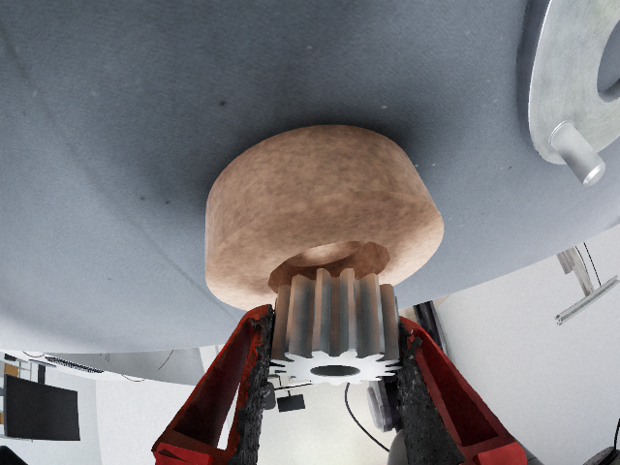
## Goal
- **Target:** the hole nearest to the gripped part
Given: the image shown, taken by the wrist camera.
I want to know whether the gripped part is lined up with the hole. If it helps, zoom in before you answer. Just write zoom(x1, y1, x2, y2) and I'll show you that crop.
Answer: zoom(220, 150, 460, 390)
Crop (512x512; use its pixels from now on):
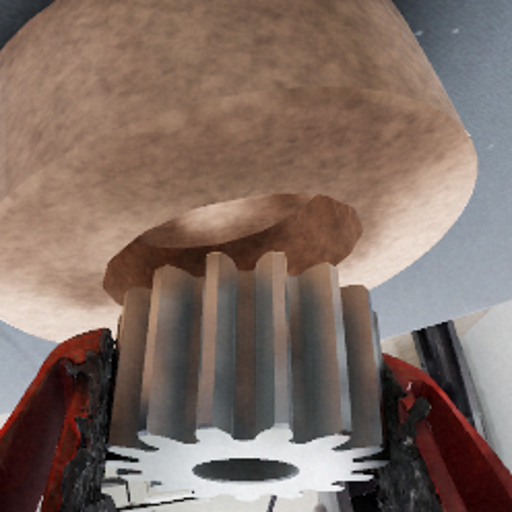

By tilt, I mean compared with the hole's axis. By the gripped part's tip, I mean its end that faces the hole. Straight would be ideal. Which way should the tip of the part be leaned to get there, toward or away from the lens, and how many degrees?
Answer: Toward the lens, 12.0°

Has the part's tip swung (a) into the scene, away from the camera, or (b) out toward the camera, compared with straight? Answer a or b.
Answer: a

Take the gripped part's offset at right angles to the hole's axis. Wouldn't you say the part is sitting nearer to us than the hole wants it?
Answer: No

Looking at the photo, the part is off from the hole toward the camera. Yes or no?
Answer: No

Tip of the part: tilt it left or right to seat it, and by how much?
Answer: Left by 12.1°

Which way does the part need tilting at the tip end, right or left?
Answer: Left
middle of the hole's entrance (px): (235, 265)
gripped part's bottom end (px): (247, 323)
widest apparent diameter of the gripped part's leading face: 256 px
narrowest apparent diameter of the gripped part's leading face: 125 px
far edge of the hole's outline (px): (245, 307)
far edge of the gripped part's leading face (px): (255, 374)
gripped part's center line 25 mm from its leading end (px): (245, 469)
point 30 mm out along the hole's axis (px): (278, 440)
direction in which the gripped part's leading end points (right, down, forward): [0.06, -0.73, 0.68]
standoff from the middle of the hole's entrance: 9.6 mm
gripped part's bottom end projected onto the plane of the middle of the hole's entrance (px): (235, 271)
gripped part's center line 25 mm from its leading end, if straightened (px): (283, 470)
